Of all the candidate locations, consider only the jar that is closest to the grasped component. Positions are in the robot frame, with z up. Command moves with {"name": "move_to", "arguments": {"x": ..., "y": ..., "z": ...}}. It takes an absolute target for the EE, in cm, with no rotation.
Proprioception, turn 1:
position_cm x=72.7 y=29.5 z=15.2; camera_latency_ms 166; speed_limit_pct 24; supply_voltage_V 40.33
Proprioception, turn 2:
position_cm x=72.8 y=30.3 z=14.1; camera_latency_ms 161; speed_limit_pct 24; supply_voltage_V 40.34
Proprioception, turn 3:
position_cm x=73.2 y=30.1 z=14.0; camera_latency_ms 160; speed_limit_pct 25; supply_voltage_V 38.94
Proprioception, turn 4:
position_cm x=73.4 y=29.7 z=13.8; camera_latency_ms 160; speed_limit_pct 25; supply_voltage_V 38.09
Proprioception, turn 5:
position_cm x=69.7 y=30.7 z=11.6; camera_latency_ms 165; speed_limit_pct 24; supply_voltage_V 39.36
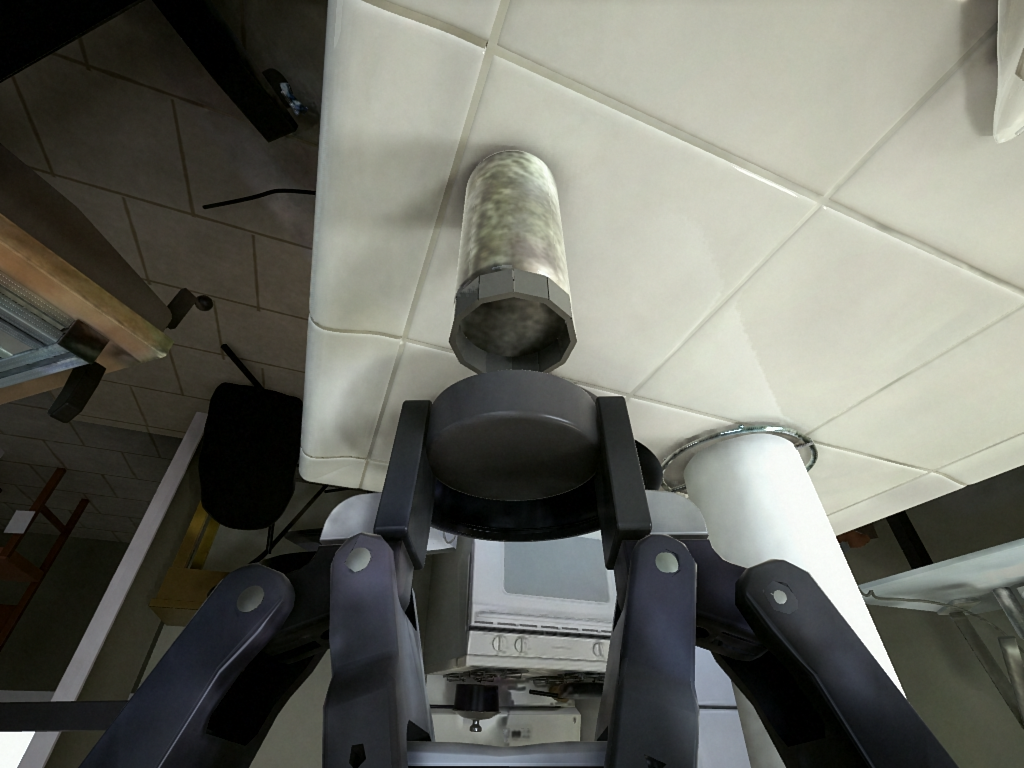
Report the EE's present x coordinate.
69.7 cm
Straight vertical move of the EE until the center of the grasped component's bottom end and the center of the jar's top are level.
{"name": "move_to", "arguments": {"x": 69.7, "y": 30.7, "z": 8.7}}
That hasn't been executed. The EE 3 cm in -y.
{"name": "move_to", "arguments": {"x": 69.7, "y": 27.7, "z": 11.6}}
